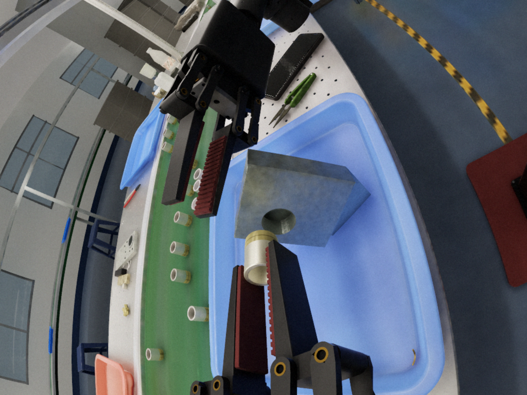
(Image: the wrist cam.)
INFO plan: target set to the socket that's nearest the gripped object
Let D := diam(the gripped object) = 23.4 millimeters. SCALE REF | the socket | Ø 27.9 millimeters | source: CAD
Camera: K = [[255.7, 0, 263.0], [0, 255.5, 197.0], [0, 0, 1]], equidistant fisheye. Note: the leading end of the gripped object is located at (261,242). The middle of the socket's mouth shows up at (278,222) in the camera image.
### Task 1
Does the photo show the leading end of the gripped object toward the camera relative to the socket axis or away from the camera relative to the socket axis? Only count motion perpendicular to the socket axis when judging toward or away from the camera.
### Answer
Toward
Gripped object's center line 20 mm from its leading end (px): (262,263)
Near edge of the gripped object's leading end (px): (259,229)
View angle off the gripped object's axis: 44°
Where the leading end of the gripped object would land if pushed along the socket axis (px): (260,217)
